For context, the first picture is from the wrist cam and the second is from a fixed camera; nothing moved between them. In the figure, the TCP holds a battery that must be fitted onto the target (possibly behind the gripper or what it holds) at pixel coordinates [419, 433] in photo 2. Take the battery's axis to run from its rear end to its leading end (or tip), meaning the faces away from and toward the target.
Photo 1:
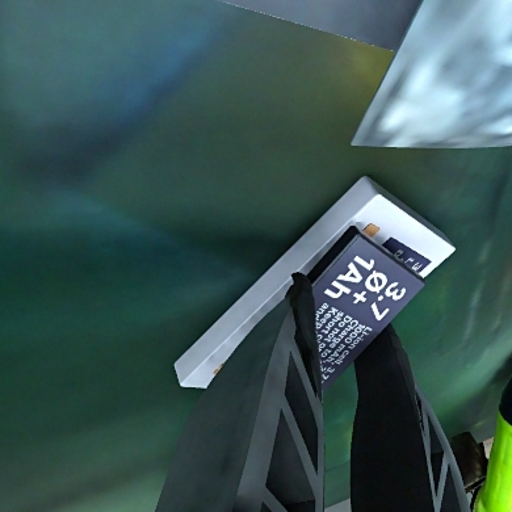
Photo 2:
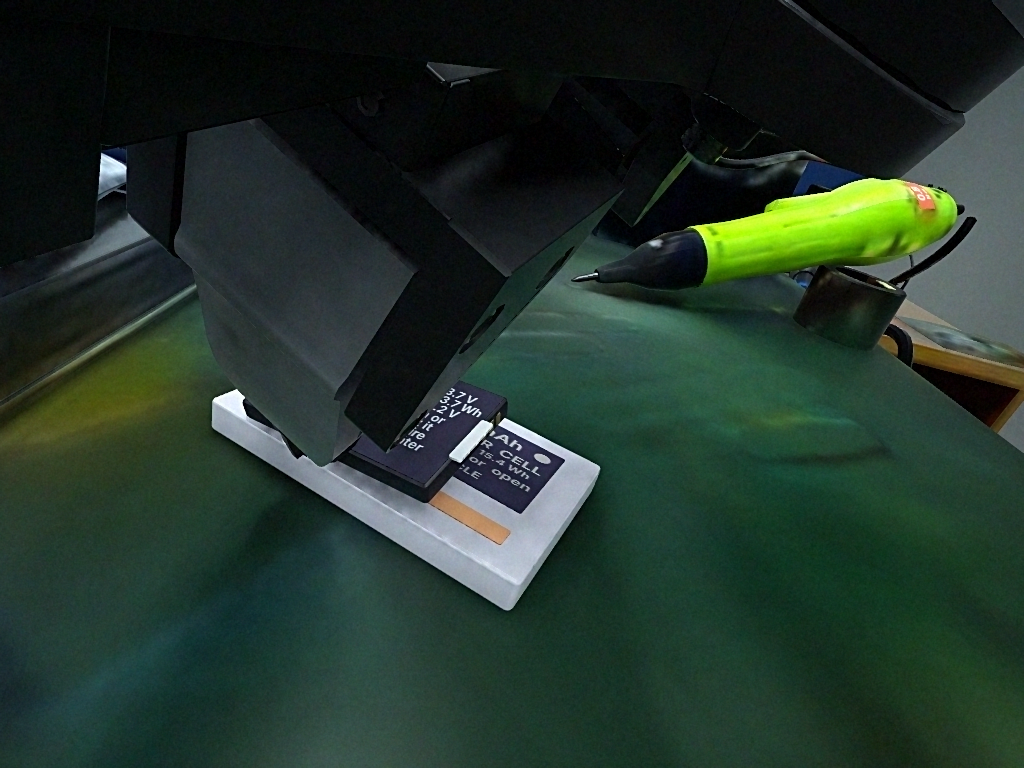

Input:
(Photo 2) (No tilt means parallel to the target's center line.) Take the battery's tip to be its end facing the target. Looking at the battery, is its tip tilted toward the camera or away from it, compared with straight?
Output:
away
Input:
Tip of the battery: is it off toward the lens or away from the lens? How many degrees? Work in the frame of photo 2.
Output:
Away from the lens, 9°
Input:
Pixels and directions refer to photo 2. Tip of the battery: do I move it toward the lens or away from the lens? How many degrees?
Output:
Toward the lens, 9°
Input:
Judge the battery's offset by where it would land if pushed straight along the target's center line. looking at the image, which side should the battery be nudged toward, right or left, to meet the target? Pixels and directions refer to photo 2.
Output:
right
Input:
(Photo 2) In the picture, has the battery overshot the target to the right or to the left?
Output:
It has overshot to the left.
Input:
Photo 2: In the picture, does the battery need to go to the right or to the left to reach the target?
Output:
It needs to go to the right.
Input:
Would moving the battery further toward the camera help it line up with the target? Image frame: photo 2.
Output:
No
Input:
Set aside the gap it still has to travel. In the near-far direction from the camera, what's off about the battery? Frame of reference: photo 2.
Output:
It's too near the camera.
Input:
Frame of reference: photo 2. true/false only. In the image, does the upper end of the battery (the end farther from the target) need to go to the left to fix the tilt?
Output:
false
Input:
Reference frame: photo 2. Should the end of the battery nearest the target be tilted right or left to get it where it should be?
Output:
left
